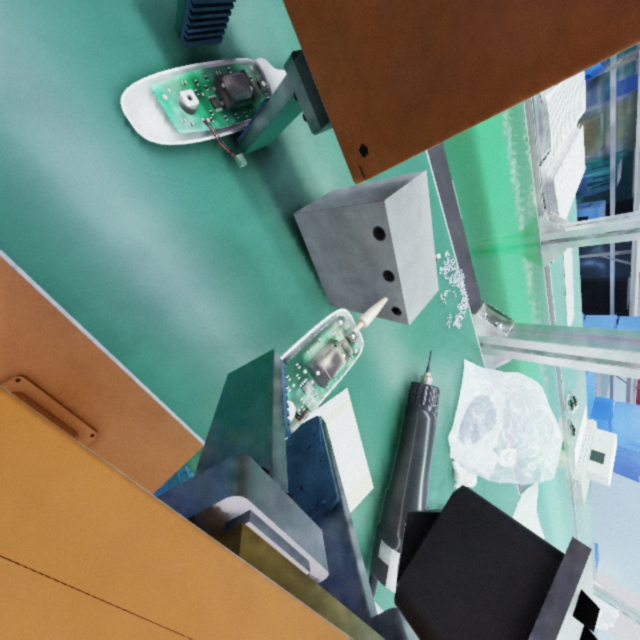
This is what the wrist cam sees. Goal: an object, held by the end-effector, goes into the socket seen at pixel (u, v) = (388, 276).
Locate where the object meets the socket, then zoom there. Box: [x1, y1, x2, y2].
[330, 250, 430, 350]
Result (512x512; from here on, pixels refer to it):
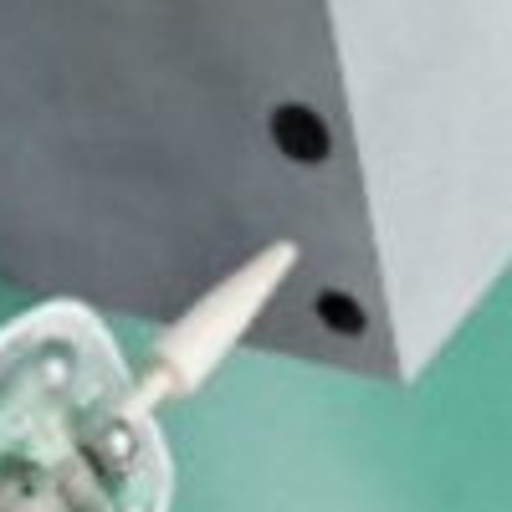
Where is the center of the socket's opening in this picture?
(300, 134)
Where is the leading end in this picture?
(285, 250)
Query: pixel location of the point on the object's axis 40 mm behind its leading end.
(78, 464)
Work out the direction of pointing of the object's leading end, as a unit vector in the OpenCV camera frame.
[0.66, -0.61, 0.44]
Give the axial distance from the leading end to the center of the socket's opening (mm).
7.3 mm
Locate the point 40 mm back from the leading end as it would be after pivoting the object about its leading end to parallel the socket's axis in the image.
(77, 465)
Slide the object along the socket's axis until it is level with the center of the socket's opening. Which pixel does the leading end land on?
(318, 215)
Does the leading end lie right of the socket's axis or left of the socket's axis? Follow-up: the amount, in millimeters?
right, 8.4 mm
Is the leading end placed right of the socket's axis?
yes
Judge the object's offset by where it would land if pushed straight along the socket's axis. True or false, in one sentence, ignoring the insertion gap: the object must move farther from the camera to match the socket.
False, it must not move farther from the camera.
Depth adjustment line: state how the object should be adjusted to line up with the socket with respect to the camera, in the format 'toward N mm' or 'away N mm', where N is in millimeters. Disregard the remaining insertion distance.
toward 8.1 mm
